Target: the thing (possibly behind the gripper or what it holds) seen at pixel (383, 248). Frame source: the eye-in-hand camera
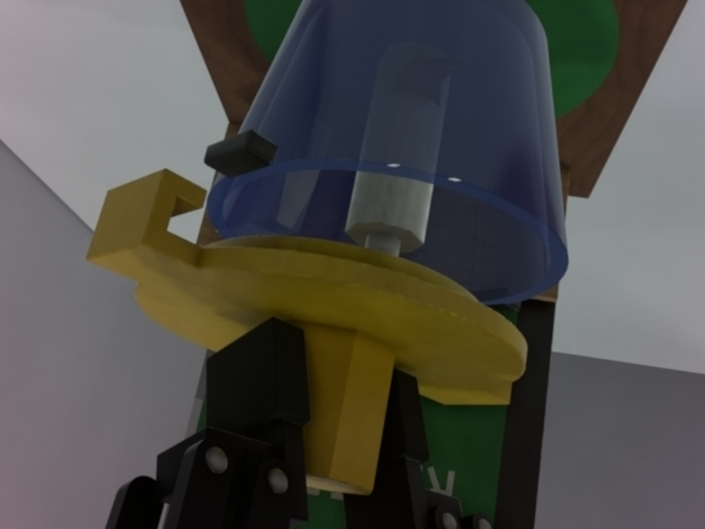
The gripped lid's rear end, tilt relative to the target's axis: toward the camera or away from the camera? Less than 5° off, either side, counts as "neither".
neither
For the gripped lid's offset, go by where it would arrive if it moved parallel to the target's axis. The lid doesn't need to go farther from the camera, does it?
Yes, it does.
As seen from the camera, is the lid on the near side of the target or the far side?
near
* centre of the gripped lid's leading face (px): (340, 279)
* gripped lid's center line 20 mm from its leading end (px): (319, 385)
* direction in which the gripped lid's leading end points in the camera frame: [0.18, -0.92, 0.34]
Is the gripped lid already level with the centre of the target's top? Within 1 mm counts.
no
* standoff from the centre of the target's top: 8.0 mm
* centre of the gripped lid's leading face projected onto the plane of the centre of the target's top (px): (348, 239)
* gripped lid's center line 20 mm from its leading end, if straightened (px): (319, 385)
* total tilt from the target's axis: 0.5°
